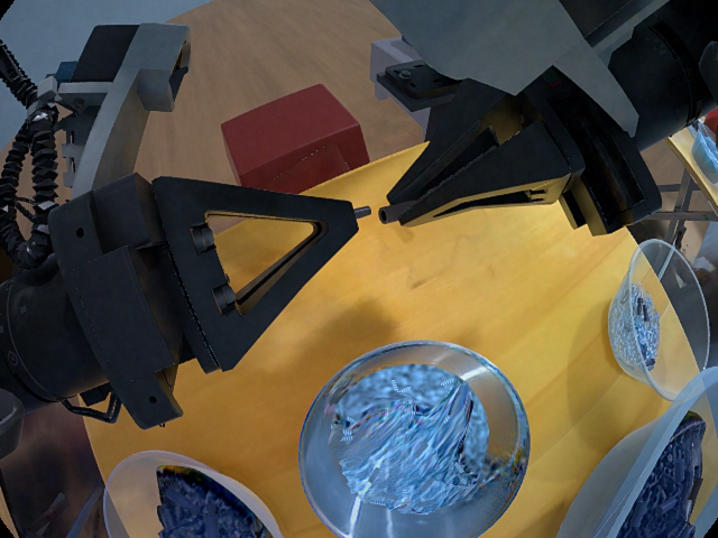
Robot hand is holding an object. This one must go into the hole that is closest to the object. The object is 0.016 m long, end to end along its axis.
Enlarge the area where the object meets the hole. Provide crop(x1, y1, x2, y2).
crop(300, 130, 420, 250)
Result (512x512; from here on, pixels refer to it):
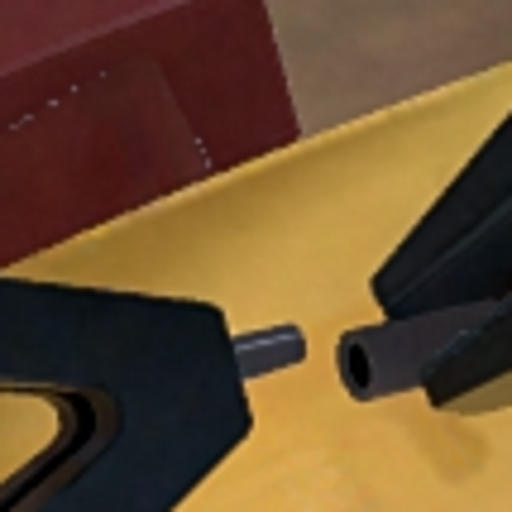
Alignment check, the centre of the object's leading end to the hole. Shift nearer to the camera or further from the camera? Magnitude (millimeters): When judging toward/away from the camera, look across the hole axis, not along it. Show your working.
Leading end at (296, 342), hole at (356, 367)
Gap along the axis ≈ 6.5 mm
Pushed straight in, it lands at (347, 330)
Its miss has a component of 0.1 px nearer to the camera
Scale that way ≈ 4.26 px/mm
Offset = 0.1 / 4.26 = 0.0 mm
So: 0.0 mm
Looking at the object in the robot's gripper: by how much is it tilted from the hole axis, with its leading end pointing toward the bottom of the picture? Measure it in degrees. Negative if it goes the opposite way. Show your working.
Leading end at (296, 342)
10 mm back along its center line: (215, 366)
If it were straight, that would be at (214, 361)
The difference has a component of 4.5 px toward the bottom of the picture
At about 9.37 px/mm, that's 4.5 / 9.37 = 0.5 mm
Its tail end leans asin(0.5 / 10) = 3° that way, so its leading end points toward the top of the picture
So: -3
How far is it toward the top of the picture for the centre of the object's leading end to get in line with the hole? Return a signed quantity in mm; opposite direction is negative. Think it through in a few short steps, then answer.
Leading end at (296, 342), hole at (356, 367)
Gap along the axis ≈ 6.5 mm
Pushed straight in, it lands at (347, 330)
Its miss has a component of 37.2 px toward the top of the picture
Scale that way ≈ 8.93 px/mm
Offset = 37.2 / 8.93 = 4.2 mm
So: -4.2
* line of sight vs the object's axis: 64 degrees
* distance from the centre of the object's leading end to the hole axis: 4.2 mm
